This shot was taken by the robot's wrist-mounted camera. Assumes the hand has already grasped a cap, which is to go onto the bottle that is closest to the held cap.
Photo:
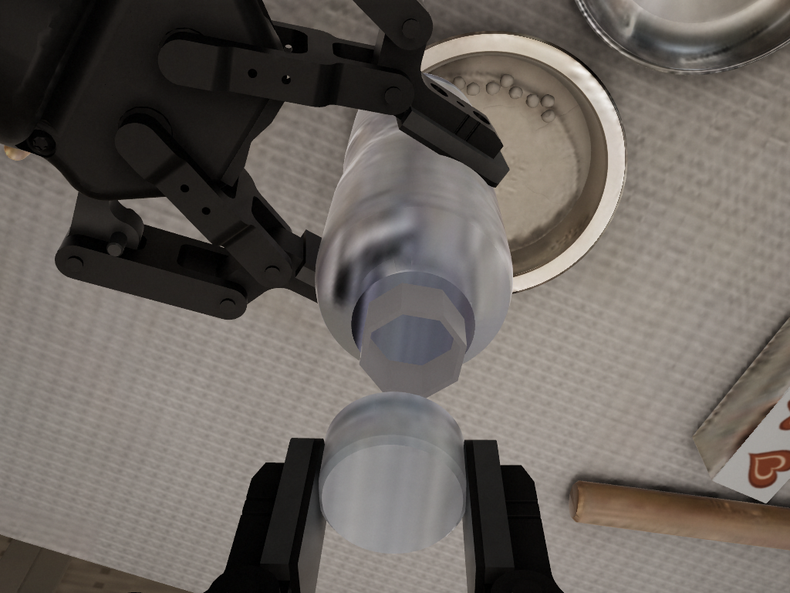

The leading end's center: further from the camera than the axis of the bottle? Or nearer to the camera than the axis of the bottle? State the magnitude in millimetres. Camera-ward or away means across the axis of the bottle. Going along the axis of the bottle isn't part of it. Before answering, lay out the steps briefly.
Leading end at (394, 450), bottle at (412, 355)
Gap along the axis ≈ 20.8 mm
Pushed straight on, it lands at (397, 395)
Its miss has a component of 40.3 px further from the camera
Scale that way ≈ 3.44 px/mm
Offset = 40.3 / 3.44 = 11.7 mm
Answer: Further, 11.7 mm
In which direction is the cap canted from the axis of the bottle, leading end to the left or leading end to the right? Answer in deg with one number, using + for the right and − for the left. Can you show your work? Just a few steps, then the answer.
Leading end at (394, 450)
10 mm back along its center line: (393, 480)
If it were straight, that would be at (392, 480)
The difference has a component of 0.4 px to the right
At about 4.72 px/mm, that's 0.4 / 4.72 = 0.1 mm
Its back end leans asin(0.1 / 10) = 1° that way, so its leading end points to the left
Answer: -1
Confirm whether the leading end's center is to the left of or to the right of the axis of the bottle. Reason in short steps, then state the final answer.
Leading end at (394, 450), bottle at (412, 355)
Gap along the axis ≈ 20.8 mm
Pushed straight on, it lands at (397, 395)
Its miss has a component of 13.4 px to the left
Scale that way ≈ 4.14 px/mm
Offset = 13.4 / 4.14 = 3.2 mm
Answer: Left
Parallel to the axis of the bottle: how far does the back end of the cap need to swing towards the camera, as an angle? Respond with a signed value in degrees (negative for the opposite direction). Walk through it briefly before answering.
If it were straight, the cap would be seen about 39° from end-on
It's seen about 39° from end-on
Its back end leans 39 - 39 = 0°
Answer: 0
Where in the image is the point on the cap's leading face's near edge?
(396, 391)
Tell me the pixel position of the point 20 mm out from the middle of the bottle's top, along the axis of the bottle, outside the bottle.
(410, 405)
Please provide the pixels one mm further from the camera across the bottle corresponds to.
3.5
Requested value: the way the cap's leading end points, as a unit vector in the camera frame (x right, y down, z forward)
[0.03, -0.47, 0.88]
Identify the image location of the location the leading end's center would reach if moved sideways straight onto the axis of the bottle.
(410, 407)
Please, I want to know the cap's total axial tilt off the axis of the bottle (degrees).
1°
